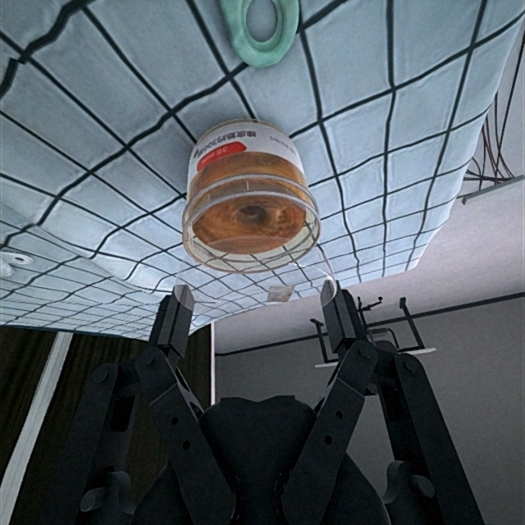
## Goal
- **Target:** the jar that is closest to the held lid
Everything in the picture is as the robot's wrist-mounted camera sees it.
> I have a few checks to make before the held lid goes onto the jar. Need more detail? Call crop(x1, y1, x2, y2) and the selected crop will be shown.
crop(140, 140, 370, 370)
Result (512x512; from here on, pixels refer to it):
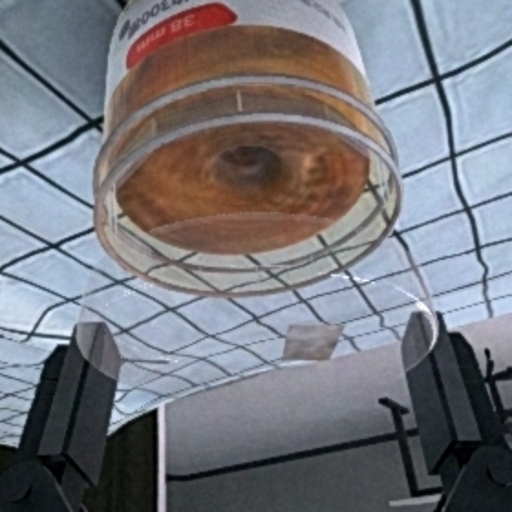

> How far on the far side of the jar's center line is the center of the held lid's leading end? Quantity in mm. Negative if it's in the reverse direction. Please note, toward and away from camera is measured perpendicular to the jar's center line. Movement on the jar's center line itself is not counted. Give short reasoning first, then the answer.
Leading end at (259, 313), jar at (253, 232)
Gap along the axis ≈ 23.0 mm
Pushed straight on, it lands at (250, 239)
Its miss has a component of 7.1 px to the far side
Scale that way ≈ 1.97 px/mm
Offset = 7.1 / 1.97 = 3.6 mm
Answer: 3.6

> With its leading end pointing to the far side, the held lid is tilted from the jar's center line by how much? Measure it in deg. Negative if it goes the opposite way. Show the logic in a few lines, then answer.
Leading end at (259, 313)
10 mm back along its center line: (259, 350)
If it were straight, that would be at (263, 350)
The difference has a component of 0.5 px to the near side
At about 1.36 px/mm, that's 0.5 / 1.36 = 0.4 mm
Its tail end leans asin(0.4 / 10) = 2° that way, so its leading end points to the far side
Answer: 2

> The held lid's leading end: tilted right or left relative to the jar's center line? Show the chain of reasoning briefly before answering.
Leading end at (259, 313)
10 mm back along its center line: (259, 350)
If it were straight, that would be at (263, 350)
The difference has a component of 3.5 px left
At about 4.02 px/mm, that's 3.5 / 4.02 = 0.9 mm
Its tail end leans asin(0.9 / 10) = 5° that way, so its leading end points right
Answer: right
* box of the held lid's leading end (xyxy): [84, 211, 429, 369]
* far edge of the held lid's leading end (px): (265, 369)
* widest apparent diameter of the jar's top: 311 px
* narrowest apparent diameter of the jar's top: 181 px
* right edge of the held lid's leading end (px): (424, 307)
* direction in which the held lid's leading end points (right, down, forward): [-0.03, -0.86, 0.51]
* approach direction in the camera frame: [-0.11, -0.87, 0.48]
